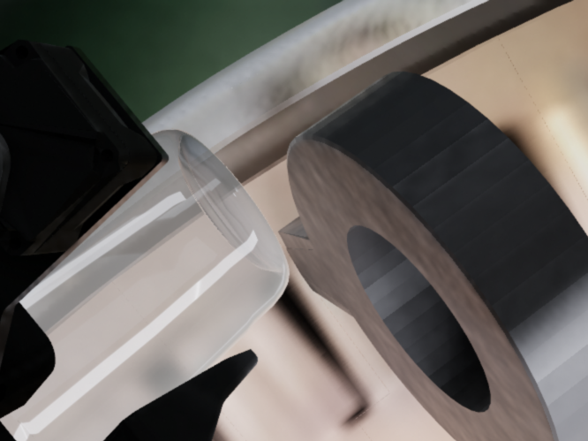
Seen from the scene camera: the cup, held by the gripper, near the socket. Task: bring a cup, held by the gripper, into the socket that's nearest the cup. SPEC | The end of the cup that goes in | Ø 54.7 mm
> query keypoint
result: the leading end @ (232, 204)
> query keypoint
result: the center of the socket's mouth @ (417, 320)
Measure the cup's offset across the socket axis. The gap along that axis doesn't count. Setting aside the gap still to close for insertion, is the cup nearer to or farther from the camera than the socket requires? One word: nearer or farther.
nearer
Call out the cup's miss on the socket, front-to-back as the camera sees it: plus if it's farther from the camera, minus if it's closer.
-11.1 mm
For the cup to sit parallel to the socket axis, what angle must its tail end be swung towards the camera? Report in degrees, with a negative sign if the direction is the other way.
0.7
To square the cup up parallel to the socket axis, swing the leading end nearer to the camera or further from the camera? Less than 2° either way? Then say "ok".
ok
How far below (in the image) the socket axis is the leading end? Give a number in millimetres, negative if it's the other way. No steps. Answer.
-49.9
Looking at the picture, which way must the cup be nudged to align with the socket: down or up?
Down
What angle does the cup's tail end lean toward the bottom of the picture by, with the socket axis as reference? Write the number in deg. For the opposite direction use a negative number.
2.0
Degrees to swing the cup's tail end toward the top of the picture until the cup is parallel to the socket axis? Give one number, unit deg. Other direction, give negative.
2.0
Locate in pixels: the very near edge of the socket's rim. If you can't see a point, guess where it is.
(447, 306)
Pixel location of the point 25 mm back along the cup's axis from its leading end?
(151, 266)
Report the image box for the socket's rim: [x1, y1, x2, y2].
[347, 225, 490, 412]
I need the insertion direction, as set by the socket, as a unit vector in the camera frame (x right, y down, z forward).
[0.78, -0.59, 0.22]
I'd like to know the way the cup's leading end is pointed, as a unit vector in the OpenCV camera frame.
[0.76, -0.62, 0.20]
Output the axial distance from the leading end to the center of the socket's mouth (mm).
24.0
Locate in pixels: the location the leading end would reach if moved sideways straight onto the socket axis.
(343, 375)
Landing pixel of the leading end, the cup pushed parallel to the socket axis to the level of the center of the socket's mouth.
(310, 149)
